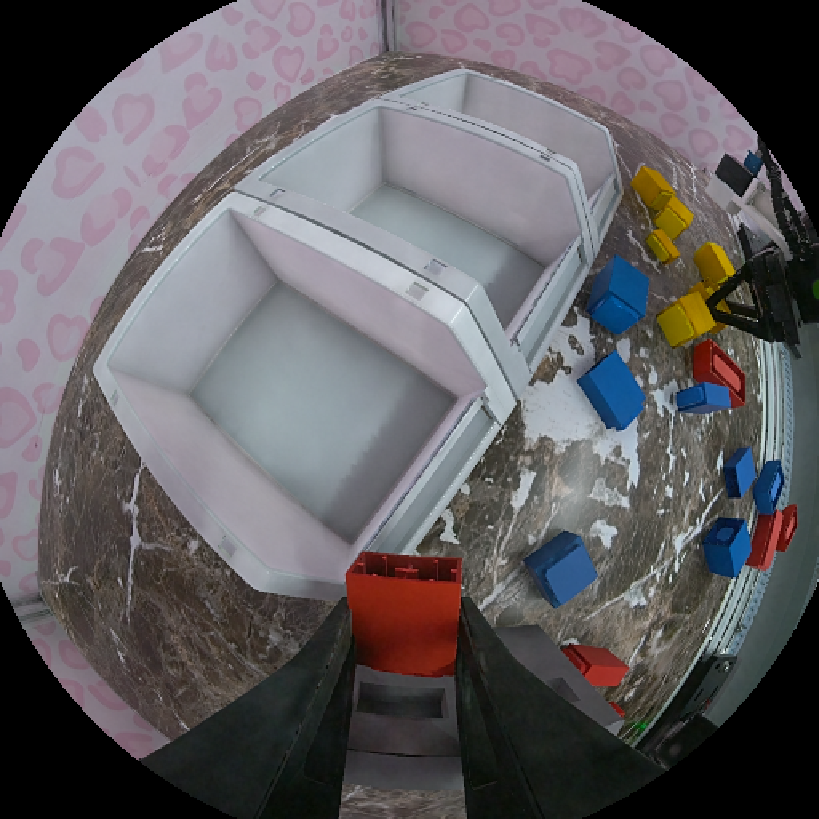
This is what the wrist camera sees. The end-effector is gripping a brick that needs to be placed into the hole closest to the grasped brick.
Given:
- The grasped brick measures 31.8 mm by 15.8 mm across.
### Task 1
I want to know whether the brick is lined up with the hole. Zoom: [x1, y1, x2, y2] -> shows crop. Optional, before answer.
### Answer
[260, 510, 540, 790]
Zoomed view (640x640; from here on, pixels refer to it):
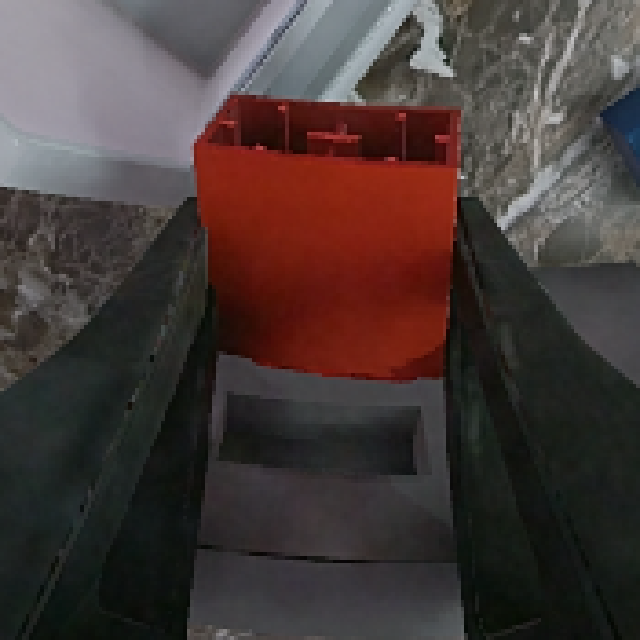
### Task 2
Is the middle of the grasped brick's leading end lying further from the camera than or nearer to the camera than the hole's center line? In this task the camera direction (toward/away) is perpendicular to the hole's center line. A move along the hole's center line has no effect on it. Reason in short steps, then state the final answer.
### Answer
Leading end at x=337, y=354, hole at x=322, y=435
Gap along the axis ≈ 24.8 mm
Pushed straight in, it lands at x=323, y=456
Its miss has a component of 20.3 px nearer to the camera
Scale that way ≈ 3.59 px/mm
Offset = 20.3 / 3.59 = 5.7 mm
Answer: Nearer
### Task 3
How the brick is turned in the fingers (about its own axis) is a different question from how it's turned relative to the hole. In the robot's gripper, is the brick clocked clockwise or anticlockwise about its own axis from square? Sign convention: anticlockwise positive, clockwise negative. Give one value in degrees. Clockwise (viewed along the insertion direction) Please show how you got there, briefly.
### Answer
Across its leading end, its midline runs from x=252, y=342 to x=426, y=361
Square in the fingers, that would run from x=250, y=351 to x=426, y=351
So it's rolled about 10° clockwise
Answer: -10
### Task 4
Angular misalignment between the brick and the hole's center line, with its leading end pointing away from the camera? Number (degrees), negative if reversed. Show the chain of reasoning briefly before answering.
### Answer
If it were straight, the brick would be seen about 53° from end-on
It's seen about 42° from end-on
Its back end leans 53 - 42 = 11° nearer to the camera, so its leading end points further from the camera
Answer: 11
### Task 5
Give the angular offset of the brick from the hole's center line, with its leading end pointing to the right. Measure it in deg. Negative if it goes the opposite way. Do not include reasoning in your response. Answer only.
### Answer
5
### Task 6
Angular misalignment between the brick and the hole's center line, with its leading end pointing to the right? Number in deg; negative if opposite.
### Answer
5
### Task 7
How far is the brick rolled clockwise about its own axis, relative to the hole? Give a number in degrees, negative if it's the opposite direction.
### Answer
10
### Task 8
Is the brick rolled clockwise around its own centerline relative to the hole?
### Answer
Yes
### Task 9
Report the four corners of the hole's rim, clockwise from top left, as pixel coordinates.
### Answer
x=225, y=392, x=420, y=407, x=431, y=475, x=209, y=459
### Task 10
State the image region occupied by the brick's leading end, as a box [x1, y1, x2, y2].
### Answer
[249, 324, 426, 384]
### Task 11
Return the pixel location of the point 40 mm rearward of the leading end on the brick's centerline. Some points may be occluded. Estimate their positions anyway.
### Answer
x=333, y=149
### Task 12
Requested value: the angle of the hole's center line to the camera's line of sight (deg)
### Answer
46 degrees
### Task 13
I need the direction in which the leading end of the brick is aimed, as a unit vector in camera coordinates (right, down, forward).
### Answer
[0.01, 1.00, 0.00]
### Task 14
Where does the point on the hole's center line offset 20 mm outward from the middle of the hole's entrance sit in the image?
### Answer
x=332, y=356
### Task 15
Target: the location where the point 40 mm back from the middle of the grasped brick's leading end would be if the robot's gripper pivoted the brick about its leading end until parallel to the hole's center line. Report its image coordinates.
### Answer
x=365, y=127
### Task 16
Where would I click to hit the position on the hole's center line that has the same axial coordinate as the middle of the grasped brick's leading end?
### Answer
x=335, y=334
